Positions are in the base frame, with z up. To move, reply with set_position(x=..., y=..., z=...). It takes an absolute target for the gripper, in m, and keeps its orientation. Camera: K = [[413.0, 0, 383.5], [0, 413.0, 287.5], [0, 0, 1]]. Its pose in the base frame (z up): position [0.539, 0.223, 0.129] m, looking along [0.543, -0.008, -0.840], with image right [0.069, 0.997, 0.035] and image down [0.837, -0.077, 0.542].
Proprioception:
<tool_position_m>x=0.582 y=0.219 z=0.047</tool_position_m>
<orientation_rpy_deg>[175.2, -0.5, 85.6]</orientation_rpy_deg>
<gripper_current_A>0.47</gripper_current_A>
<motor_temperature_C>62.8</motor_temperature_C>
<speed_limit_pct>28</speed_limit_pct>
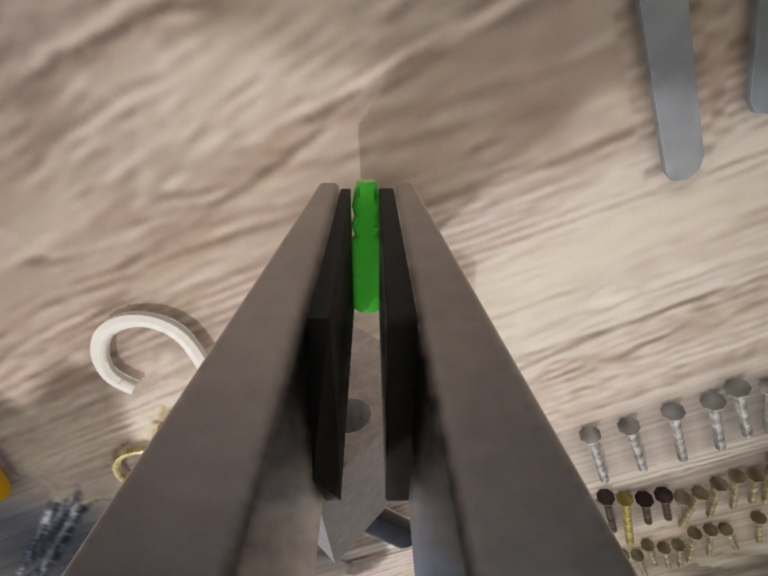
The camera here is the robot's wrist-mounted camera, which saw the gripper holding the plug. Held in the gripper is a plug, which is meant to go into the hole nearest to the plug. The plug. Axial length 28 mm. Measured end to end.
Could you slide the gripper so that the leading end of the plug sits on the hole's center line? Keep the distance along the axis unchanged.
set_position(x=0.582, y=0.214, z=0.064)
